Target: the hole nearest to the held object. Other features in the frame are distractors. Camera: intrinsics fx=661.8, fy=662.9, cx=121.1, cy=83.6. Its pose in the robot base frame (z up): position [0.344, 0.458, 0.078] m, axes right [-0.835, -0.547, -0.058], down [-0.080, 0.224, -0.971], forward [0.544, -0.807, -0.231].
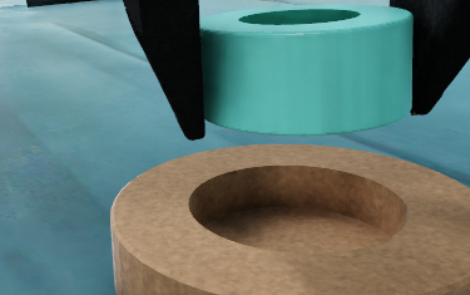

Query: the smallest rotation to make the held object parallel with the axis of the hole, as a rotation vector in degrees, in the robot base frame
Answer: [0, -2, 0]
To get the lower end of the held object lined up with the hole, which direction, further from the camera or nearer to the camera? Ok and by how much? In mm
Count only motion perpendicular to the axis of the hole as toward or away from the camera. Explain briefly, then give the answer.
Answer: Bottom at (300, 106), hole at (294, 202)
Gap along the axis ≈ 22.5 mm
Pushed straight in, it lands at (299, 206)
Its miss has a component of 3.8 px nearer to the camera
Scale that way ≈ 1.87 px/mm
Offset = 3.8 / 1.87 = 2.0 mm
Final answer: Further, 2.0 mm
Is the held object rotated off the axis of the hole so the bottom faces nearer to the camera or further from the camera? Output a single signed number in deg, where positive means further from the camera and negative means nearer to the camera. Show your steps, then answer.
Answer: Bottom at (300, 106)
10 mm back along its center line: (298, 59)
If it were straight, that would be at (300, 60)
The difference has a component of 0.2 px further from the camera
At about 0.99 px/mm, that's 0.2 / 0.99 = 0.2 mm
Its rear end leans asin(0.2 / 10) = 1° that way, so its bottom points nearer to the camera
Final answer: -1
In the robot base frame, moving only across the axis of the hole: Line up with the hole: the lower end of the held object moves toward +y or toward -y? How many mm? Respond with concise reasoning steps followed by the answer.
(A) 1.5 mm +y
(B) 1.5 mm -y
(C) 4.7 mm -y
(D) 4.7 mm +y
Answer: Move to the right ≈ -1.2 mm, along [-0.95, -0.32, 0.00]
Move further from the camera ≈ 2.0 mm, along [0.32, -0.95, 0.00]
y: -1.2 × -0.32 + 2.0 × -0.95 = -1.5 mm
Final answer: B
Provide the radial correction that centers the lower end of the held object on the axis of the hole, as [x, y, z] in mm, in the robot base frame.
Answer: [1.7, -1.5, 0.0]
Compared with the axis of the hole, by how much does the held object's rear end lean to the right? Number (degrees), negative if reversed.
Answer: -1
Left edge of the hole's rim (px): (189, 197)
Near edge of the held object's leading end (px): (300, 137)
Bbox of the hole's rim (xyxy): [188, 165, 408, 253]
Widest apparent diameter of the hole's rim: 220 px
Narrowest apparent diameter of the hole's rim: 87 px
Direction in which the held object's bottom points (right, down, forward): [0.08, 0.97, 0.21]
